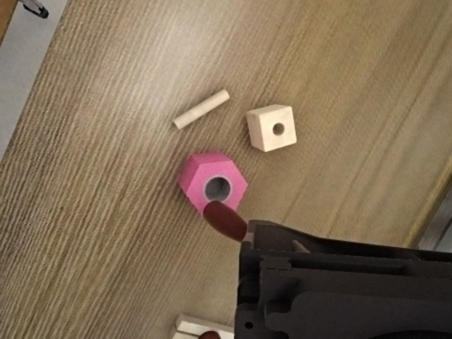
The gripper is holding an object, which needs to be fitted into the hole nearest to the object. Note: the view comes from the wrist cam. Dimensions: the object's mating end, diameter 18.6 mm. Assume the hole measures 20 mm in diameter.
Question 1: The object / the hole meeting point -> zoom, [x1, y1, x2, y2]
[170, 150, 270, 250]
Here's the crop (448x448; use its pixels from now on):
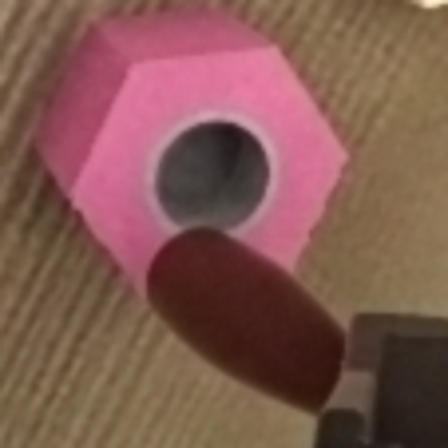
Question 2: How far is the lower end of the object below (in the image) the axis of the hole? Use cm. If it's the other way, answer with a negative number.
1.18
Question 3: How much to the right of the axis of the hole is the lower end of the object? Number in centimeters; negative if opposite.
-0.72
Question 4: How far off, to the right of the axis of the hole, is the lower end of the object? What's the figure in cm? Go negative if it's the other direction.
-0.72
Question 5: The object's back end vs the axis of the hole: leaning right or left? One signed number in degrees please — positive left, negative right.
-10
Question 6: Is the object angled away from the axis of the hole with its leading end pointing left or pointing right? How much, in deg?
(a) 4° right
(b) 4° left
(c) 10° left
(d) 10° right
c
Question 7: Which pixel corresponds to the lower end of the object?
(192, 276)
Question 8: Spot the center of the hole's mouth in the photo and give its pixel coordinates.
(213, 178)
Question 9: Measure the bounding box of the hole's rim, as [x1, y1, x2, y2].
[155, 120, 269, 234]
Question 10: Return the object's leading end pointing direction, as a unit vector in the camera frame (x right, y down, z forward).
[-0.47, -0.23, 0.85]
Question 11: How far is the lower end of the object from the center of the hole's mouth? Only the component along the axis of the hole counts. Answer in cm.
1.28 cm
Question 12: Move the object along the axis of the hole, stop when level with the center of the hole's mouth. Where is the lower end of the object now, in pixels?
(172, 248)
